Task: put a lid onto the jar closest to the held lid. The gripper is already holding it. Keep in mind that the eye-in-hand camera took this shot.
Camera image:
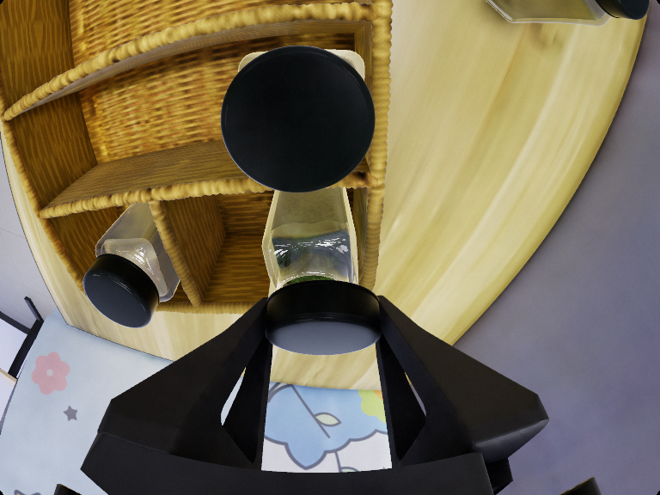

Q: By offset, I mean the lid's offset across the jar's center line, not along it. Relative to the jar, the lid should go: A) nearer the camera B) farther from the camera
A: B

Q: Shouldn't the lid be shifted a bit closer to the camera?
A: No

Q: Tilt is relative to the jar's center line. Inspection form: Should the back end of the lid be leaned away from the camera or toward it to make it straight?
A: The back end should be leaned 15° toward the camera.

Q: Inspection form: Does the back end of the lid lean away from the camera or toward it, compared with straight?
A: The back end leans 15° away from the camera.

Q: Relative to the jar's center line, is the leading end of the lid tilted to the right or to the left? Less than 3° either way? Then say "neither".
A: neither

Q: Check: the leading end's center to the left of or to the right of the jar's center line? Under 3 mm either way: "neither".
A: right

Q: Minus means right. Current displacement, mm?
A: -4.0 mm
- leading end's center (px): (323, 308)
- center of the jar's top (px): (312, 304)
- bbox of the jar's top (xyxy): [267, 271, 358, 330]
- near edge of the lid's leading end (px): (323, 279)
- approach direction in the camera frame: [-0.04, -0.62, 0.79]
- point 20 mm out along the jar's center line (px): (312, 345)
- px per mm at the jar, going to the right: 2.4
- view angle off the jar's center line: 50°
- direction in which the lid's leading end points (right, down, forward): [-0.02, -0.79, 0.61]
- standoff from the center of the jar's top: 5.9 mm
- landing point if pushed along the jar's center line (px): (322, 296)
